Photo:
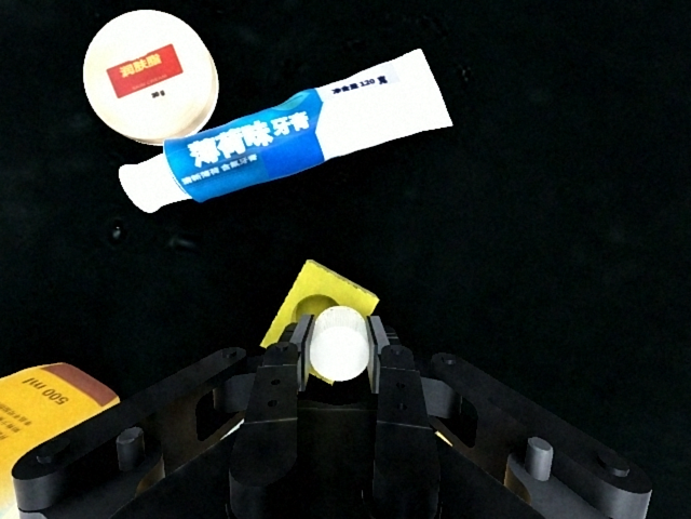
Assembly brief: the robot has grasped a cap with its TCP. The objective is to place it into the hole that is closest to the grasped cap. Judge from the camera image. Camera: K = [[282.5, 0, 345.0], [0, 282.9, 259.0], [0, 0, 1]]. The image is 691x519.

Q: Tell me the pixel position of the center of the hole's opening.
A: [317, 321]

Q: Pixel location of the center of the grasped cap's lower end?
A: [340, 330]

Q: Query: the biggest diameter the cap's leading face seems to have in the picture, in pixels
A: 52 px

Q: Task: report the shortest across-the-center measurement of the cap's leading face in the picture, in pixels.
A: 47 px

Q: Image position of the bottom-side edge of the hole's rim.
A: [317, 348]

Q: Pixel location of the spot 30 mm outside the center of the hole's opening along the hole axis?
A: [311, 336]

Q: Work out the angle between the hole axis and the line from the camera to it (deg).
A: 14°

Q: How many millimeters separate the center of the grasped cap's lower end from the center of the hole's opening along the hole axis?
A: Unclear from nearly end-on: roughly 3 to 21 mm. A side view would help.

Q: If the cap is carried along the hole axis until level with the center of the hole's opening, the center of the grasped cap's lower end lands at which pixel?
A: [340, 327]

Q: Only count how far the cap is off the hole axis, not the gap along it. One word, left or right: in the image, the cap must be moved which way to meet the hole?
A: left

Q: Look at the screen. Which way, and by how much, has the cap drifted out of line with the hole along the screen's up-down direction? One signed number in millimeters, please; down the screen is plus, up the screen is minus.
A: +4 mm

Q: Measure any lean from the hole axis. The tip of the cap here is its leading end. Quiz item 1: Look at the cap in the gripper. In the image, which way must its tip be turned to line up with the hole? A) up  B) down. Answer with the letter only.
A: B

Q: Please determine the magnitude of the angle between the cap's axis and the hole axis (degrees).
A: 12°
